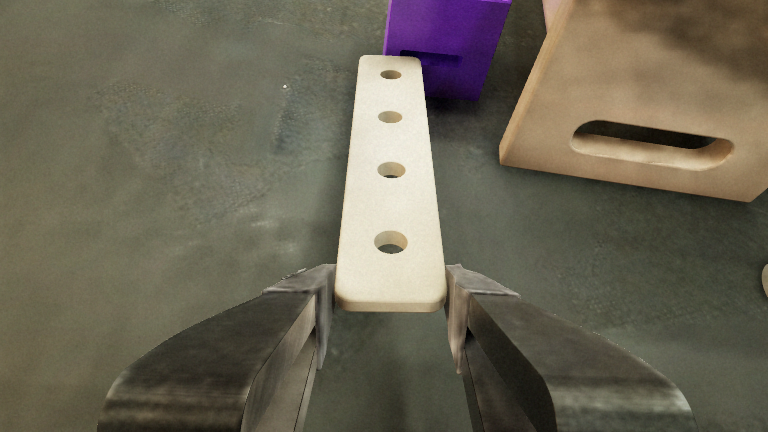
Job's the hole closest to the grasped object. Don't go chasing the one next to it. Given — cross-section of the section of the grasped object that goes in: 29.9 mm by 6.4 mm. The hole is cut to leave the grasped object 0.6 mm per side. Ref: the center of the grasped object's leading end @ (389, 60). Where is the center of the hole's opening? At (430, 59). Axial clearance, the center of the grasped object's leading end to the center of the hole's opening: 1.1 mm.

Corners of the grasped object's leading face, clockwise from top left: (362, 53), (416, 55), (415, 67), (362, 66)
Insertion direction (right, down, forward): [0.03, -0.82, 0.57]
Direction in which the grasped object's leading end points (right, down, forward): [0.01, -0.66, 0.75]
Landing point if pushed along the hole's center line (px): (389, 59)
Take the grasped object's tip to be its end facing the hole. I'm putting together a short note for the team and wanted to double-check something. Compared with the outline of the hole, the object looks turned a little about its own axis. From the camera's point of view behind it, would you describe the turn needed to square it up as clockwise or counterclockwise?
Clockwise
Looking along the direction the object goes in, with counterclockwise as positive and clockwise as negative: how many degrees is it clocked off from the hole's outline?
4°
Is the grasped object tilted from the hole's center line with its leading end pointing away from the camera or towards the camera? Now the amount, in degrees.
Away, 14°
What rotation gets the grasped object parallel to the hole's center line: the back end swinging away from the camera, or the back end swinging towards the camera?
Away
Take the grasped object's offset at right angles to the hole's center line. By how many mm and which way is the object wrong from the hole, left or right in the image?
20 mm left
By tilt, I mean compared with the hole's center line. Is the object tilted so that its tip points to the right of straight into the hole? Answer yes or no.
no
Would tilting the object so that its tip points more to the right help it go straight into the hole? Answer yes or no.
yes
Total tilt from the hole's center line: 14°
